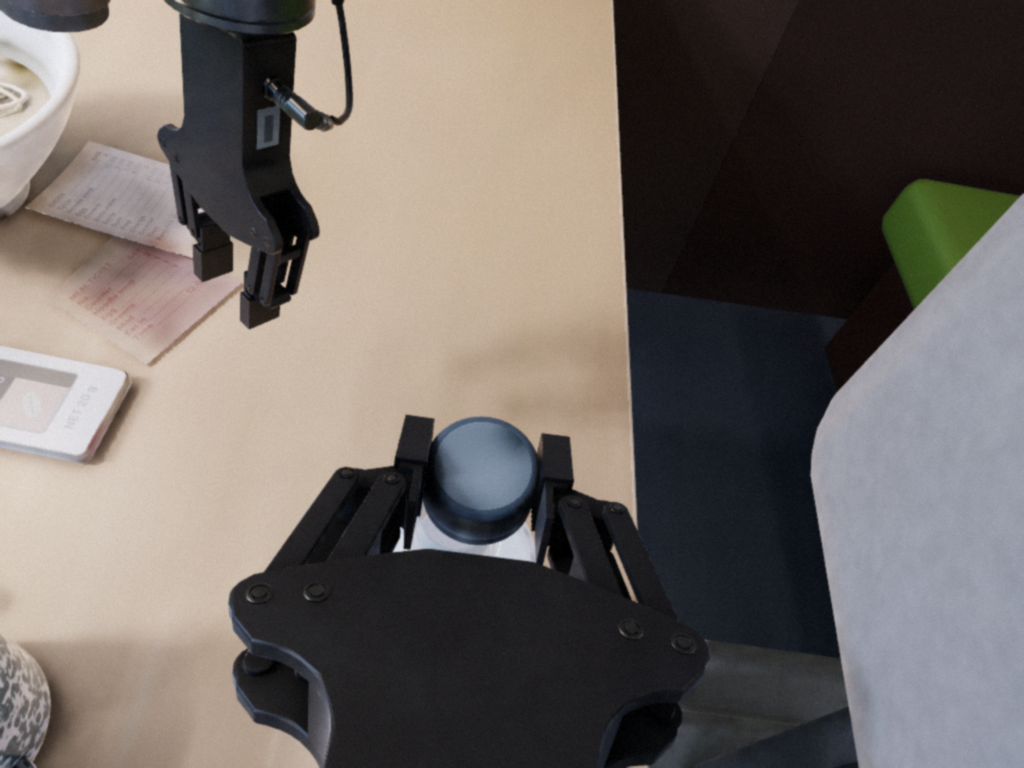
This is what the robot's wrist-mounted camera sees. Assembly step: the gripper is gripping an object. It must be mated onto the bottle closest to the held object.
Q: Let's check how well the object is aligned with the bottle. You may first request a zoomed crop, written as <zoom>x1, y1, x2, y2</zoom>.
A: <zoom>380, 410, 620, 650</zoom>
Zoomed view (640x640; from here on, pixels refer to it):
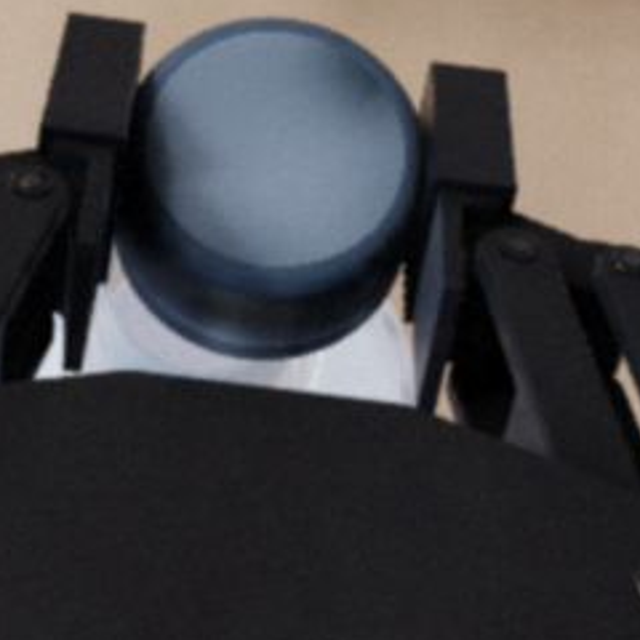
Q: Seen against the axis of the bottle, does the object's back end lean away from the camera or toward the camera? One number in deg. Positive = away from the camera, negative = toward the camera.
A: -1.8
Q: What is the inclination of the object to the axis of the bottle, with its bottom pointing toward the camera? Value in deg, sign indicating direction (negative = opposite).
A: -1.8
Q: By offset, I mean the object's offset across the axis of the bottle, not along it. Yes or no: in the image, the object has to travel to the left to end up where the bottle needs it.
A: Yes
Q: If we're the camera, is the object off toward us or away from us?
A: toward us
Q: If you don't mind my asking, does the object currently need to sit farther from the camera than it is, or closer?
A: farther
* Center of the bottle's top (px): [205, 281]
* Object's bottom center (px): [260, 221]
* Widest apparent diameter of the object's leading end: 295 px
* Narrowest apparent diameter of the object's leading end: 269 px
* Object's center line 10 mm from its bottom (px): [269, 179]
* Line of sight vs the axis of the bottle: 24.6 degrees
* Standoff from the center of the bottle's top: 30.7 mm
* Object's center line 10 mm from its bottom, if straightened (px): [272, 177]
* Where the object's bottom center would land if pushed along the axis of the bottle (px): [230, 336]
